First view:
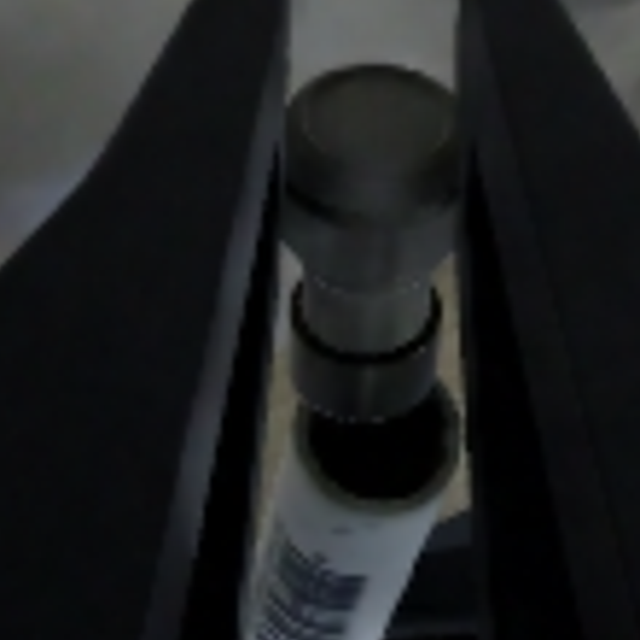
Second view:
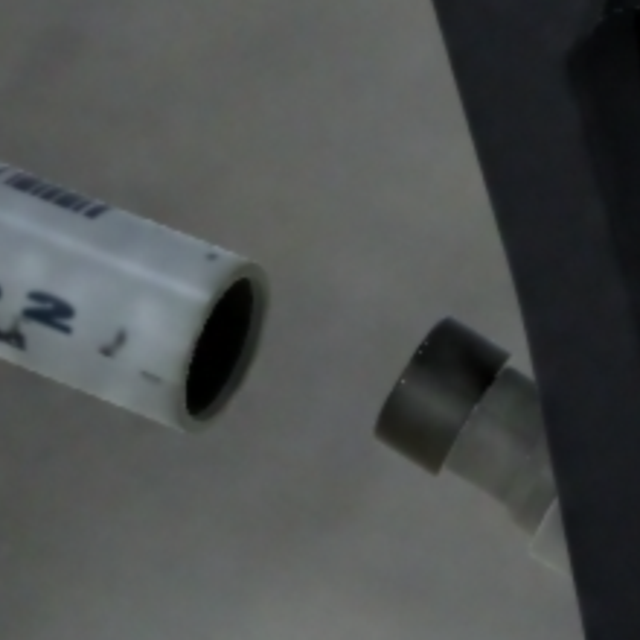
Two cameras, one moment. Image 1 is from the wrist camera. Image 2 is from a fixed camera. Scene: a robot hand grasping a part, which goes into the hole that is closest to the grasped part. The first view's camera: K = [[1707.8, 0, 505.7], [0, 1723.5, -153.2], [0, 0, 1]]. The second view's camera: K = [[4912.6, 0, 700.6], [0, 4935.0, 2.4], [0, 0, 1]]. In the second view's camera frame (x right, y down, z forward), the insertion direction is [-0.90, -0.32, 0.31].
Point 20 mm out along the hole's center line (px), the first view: x=422, y=310

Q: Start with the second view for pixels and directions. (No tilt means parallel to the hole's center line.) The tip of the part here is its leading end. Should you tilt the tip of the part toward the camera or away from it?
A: away
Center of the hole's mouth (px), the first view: x=379, y=429
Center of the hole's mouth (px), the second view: x=225, y=349
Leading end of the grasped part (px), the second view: x=408, y=374

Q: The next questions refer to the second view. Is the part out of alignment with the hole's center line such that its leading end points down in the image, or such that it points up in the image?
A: Up

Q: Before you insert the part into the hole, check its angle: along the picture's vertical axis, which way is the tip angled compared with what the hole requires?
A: Up
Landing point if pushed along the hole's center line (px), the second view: x=251, y=312
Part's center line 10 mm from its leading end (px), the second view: x=516, y=441
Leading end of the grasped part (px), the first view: x=362, y=365
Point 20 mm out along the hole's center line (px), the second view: x=448, y=437

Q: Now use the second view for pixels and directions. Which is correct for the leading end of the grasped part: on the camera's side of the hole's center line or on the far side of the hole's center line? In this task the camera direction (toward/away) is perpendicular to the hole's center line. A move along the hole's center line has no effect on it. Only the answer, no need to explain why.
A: Far side
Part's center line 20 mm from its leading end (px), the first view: x=373, y=165
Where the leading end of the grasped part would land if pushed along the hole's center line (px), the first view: x=335, y=447
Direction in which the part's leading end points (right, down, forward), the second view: [-0.85, -0.51, 0.09]
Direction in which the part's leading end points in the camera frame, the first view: [-0.08, 0.86, 0.51]

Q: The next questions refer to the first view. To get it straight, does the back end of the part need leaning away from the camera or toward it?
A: Toward the camera

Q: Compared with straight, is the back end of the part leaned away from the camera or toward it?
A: Away from the camera
